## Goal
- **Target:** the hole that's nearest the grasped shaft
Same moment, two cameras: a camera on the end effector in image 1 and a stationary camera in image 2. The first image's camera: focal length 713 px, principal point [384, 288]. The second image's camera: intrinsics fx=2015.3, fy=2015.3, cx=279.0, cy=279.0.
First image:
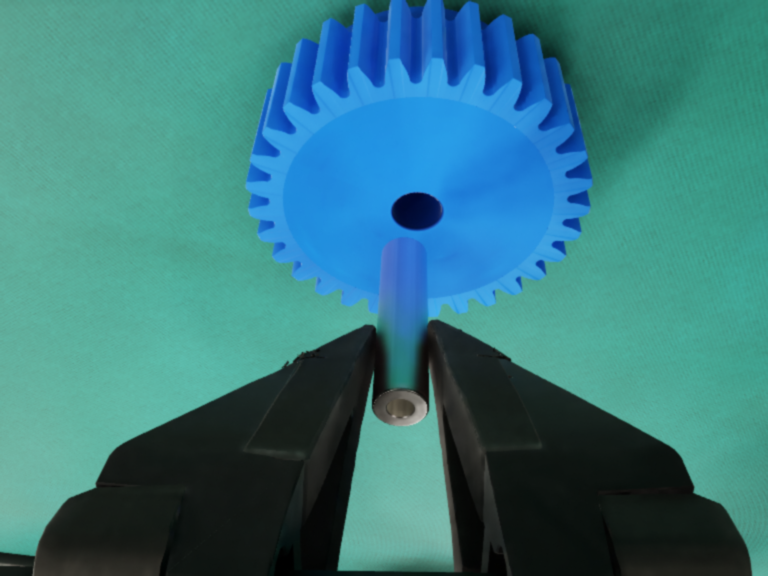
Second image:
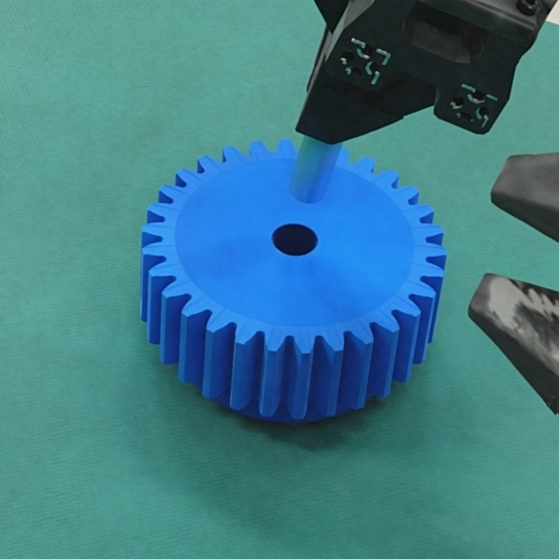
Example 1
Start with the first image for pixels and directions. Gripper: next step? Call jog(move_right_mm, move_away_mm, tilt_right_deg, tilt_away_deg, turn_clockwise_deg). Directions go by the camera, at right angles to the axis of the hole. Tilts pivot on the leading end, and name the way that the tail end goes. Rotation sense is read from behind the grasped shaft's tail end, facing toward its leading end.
jog(3.4, 1.8, 0, 9, 0)
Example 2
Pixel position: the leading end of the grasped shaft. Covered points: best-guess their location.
[404, 254]
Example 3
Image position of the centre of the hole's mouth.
[417, 212]
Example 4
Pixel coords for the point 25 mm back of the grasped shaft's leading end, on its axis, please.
[402, 317]
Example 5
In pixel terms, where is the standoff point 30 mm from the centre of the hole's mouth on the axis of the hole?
[416, 291]
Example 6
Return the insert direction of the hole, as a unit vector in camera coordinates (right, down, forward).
[0.03, -0.75, 0.66]
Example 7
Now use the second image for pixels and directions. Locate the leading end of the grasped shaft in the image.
[306, 190]
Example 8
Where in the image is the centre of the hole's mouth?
[294, 239]
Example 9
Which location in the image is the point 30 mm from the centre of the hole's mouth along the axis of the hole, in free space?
[301, 169]
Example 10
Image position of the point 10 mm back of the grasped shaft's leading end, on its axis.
[314, 167]
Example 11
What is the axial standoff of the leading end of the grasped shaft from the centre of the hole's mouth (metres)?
0.019
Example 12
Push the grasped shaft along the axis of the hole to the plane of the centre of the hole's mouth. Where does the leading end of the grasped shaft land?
[302, 233]
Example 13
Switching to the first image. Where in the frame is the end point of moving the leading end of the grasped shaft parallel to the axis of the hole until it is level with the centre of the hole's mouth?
[405, 207]
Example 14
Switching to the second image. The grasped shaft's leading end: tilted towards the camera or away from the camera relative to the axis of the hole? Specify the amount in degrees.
1° away
